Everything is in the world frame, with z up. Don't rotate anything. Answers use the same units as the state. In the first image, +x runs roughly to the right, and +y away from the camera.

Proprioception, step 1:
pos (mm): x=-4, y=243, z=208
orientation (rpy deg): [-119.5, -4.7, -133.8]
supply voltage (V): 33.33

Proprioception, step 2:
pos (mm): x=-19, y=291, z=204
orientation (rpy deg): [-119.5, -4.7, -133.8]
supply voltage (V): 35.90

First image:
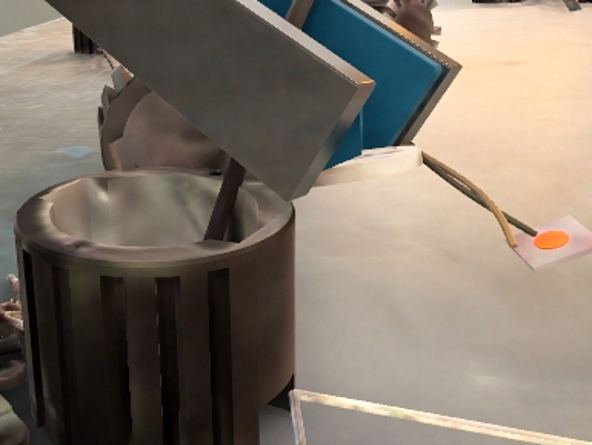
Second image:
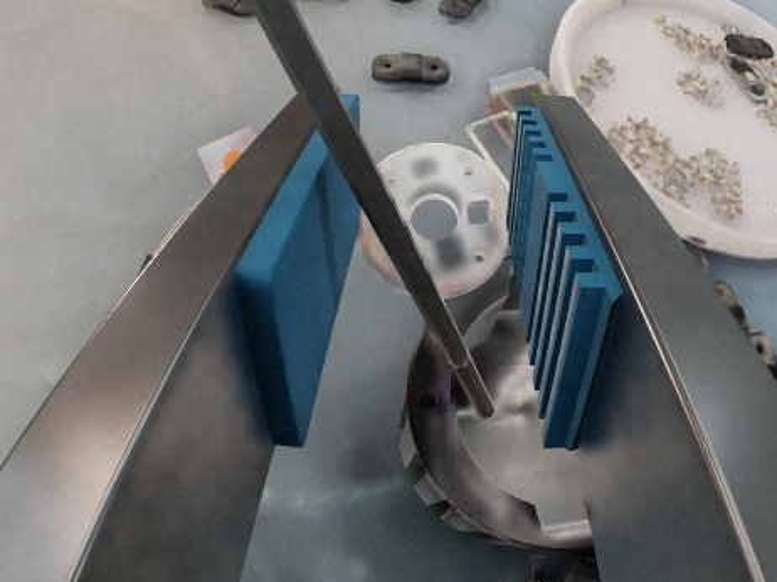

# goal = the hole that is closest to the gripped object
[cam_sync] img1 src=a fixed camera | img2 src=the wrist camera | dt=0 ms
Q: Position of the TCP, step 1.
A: x=-4, y=243, z=208

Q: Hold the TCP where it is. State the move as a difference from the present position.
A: x=0, y=0, z=0
